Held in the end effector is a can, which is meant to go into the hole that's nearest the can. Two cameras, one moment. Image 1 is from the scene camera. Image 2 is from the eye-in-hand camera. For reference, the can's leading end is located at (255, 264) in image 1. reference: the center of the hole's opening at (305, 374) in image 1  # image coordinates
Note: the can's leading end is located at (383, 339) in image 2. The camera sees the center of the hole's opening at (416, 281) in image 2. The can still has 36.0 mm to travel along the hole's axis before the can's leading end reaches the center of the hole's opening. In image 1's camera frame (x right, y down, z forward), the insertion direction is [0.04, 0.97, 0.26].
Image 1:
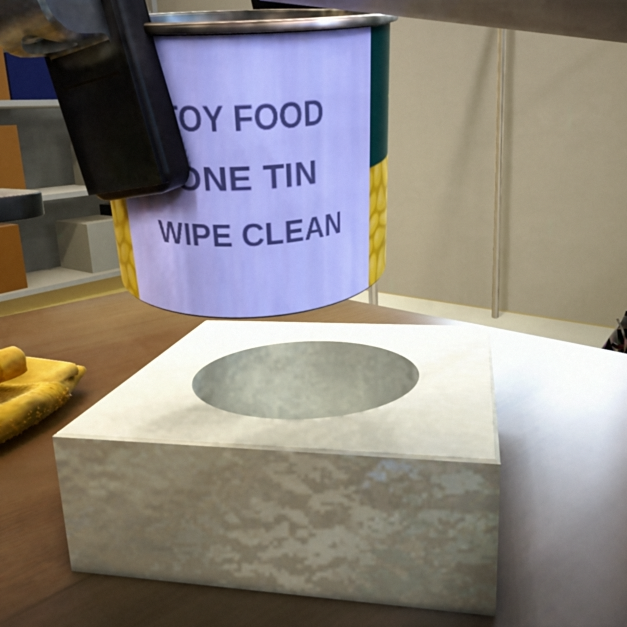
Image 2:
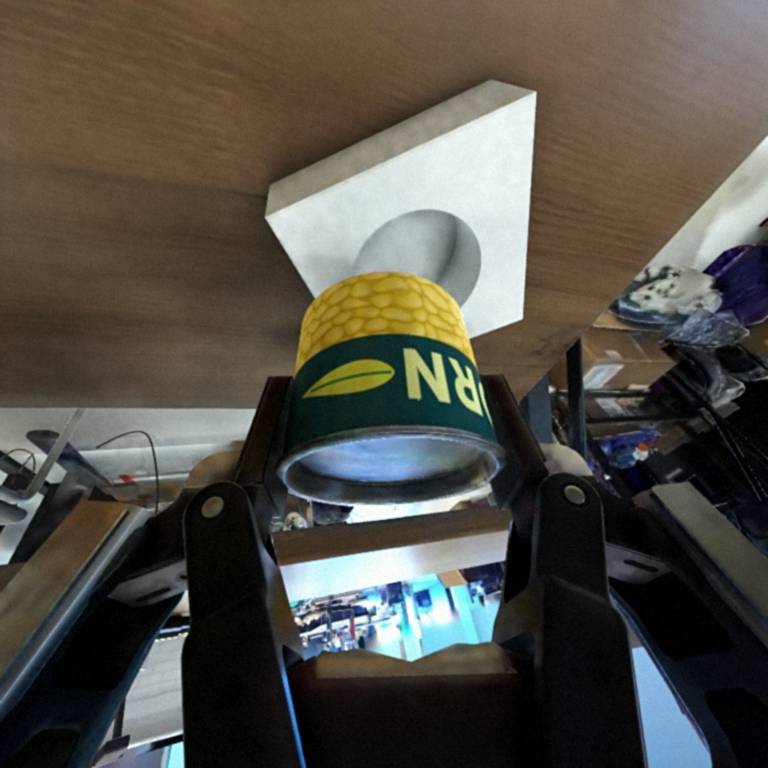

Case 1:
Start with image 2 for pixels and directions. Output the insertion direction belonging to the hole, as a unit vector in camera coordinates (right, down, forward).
[-0.19, -0.75, 0.63]
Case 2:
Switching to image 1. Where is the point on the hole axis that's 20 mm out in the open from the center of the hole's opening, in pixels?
(302, 305)
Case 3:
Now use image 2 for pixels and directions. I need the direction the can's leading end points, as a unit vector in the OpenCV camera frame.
[-0.04, -0.83, 0.56]
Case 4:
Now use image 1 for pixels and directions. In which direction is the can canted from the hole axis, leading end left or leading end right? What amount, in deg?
0°
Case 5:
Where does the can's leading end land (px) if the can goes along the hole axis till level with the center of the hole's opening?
(263, 402)
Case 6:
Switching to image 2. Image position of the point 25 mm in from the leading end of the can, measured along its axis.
(386, 392)
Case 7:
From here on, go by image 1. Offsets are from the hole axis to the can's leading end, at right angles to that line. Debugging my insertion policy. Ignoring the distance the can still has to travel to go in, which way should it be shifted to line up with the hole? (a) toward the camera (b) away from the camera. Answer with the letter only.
b
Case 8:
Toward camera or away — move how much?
20.0 mm away from the camera.
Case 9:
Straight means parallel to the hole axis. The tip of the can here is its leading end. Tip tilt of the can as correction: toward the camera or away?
As correction, the tip should be tilted 10° toward the camera.
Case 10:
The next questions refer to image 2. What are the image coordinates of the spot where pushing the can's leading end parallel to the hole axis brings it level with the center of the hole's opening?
(369, 289)
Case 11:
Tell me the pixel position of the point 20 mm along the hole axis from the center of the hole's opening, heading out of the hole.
(428, 306)
